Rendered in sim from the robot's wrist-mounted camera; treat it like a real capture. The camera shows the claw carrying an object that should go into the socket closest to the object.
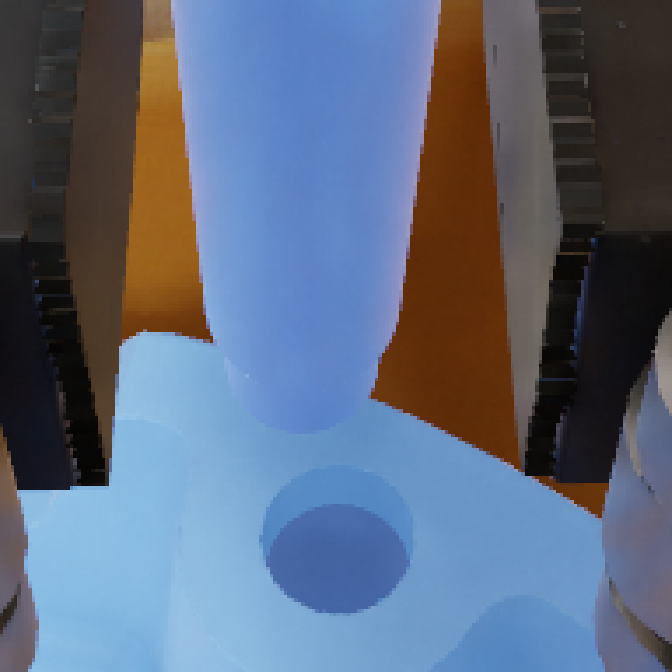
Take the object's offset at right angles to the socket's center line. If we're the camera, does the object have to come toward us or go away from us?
toward us
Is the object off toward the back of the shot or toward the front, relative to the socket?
Toward the back
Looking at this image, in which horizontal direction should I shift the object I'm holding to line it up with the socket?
To the right.
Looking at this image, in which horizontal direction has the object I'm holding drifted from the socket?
To the left.
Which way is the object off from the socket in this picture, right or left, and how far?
Left, 3.8 mm
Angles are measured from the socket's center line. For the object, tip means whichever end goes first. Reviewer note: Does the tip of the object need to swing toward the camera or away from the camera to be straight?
The tip needs to swing 8° toward the camera.
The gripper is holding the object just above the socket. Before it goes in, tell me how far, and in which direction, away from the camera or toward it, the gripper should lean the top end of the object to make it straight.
8 degrees, away from the camera
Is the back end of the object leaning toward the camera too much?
Yes
